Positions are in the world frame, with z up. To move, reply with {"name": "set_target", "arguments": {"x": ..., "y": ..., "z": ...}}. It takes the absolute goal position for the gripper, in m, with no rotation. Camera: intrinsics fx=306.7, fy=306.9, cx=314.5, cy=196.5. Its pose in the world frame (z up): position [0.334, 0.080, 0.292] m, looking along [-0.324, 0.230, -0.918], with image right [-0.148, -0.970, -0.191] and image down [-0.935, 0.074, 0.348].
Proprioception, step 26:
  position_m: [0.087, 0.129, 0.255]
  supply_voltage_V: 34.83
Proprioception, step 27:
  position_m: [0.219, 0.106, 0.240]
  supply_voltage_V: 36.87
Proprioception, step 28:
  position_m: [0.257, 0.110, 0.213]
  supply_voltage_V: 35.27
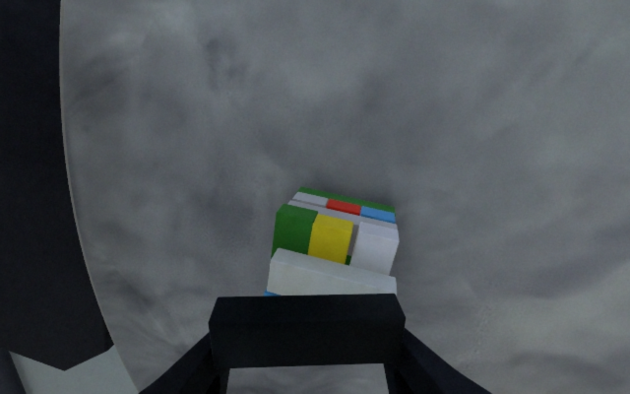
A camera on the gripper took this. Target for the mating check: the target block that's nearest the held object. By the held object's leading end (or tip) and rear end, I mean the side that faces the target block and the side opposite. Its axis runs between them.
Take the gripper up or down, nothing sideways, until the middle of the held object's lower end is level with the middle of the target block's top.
{"name": "set_target", "arguments": {"x": 0.257, "y": 0.110, "z": 0.173}}
